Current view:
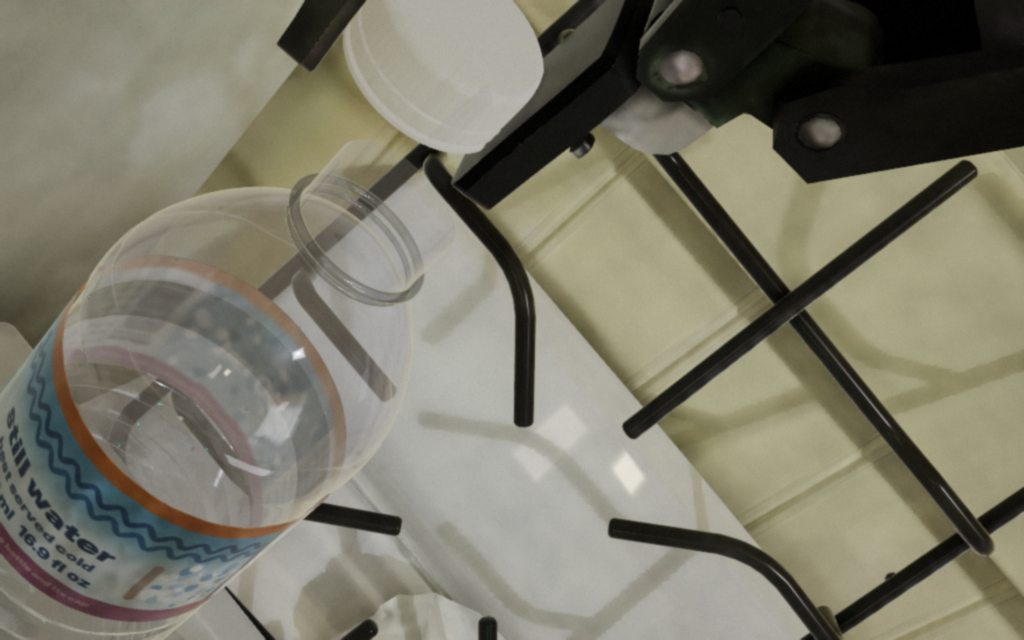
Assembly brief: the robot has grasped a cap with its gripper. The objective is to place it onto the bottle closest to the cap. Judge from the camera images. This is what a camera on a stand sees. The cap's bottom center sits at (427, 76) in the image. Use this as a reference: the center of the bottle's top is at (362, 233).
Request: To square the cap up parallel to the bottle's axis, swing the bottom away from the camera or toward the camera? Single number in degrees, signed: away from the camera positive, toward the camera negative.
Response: -15

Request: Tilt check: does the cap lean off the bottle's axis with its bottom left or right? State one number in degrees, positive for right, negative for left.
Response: 1

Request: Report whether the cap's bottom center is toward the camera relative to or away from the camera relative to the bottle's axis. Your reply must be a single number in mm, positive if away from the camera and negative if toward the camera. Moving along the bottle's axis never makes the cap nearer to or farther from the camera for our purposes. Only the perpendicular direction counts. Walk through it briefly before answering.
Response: Bottom at (427, 76), bottle at (362, 233)
Gap along the axis ≈ 30.8 mm
Pushed straight on, it lands at (313, 203)
Its miss has a component of 10.2 px toward the camera
Scale that way ≈ 3.01 px/mm
Offset = 10.2 / 3.01 = 3.4 mm
Final answer: -3.4

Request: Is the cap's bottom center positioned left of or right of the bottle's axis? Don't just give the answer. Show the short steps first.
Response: Bottom at (427, 76), bottle at (362, 233)
Gap along the axis ≈ 30.8 mm
Pushed straight on, it lands at (313, 203)
Its miss has a component of 56.3 px left
Scale that way ≈ 5.92 px/mm
Offset = 56.3 / 5.92 = 9.5 mm
Final answer: left
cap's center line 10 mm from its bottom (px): (462, 33)
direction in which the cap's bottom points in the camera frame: [-0.58, 0.45, 0.68]
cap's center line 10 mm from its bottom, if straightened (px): (469, 29)
